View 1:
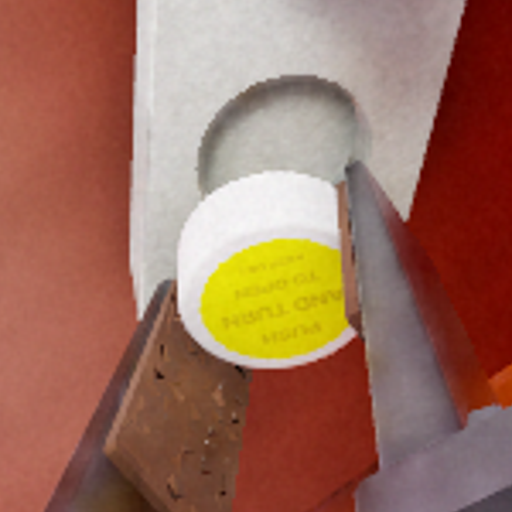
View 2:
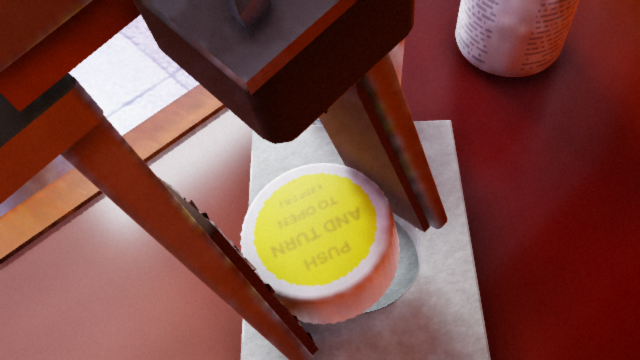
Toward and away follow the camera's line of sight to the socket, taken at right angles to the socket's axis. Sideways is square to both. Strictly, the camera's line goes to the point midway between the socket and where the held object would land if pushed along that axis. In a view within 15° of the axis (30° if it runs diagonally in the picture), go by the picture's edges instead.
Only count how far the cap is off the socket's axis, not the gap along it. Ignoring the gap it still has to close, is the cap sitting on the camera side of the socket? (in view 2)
Yes

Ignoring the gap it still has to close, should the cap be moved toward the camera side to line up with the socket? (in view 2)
No

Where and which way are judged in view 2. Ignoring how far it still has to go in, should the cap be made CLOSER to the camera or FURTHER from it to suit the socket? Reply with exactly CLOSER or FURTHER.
FURTHER

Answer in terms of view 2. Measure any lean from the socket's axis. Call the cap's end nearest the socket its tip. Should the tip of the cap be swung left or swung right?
It should be swung left.

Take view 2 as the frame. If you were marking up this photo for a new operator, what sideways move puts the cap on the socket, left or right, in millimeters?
Right, 6.7 mm

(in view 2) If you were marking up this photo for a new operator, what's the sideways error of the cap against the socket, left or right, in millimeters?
Left, 6.7 mm

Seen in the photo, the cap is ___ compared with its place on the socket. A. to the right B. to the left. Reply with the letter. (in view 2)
B

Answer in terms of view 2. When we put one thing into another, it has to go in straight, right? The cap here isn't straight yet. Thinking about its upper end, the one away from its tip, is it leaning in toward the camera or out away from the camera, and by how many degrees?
In toward the camera, 3 degrees.
